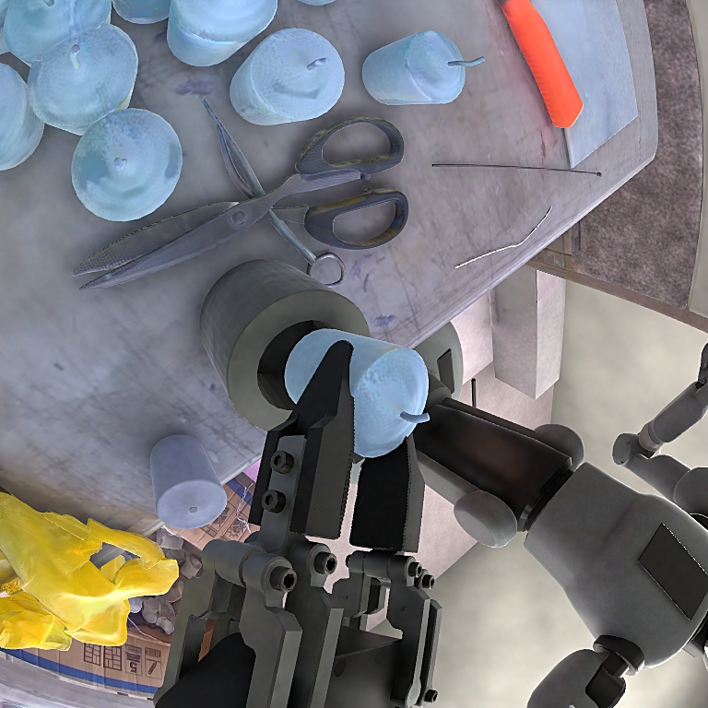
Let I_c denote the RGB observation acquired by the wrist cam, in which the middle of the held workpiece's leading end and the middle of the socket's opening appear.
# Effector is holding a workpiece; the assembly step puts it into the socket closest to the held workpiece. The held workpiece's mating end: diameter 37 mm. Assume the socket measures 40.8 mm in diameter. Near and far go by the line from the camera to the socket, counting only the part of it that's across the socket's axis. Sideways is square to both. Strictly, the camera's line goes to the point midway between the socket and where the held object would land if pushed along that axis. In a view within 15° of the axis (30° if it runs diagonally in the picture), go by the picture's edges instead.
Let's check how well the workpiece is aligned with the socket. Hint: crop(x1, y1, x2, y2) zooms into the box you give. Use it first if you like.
crop(210, 260, 460, 510)
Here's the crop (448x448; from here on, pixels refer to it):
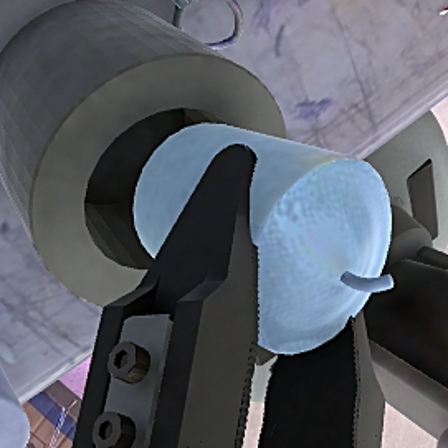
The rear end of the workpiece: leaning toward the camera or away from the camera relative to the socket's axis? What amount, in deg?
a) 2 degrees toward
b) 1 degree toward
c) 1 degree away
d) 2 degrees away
a
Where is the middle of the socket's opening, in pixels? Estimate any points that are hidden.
(169, 193)
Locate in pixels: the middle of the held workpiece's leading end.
(195, 195)
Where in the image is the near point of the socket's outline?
(115, 138)
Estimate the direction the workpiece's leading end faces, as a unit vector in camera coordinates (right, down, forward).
[-0.64, -0.26, 0.72]
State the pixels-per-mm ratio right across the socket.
4.4
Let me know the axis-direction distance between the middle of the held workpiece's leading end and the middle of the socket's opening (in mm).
5.0
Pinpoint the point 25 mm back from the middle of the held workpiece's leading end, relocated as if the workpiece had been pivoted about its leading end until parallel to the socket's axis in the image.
(255, 253)
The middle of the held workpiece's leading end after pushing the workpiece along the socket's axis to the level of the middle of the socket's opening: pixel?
(185, 185)
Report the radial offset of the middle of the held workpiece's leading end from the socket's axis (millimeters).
4.0
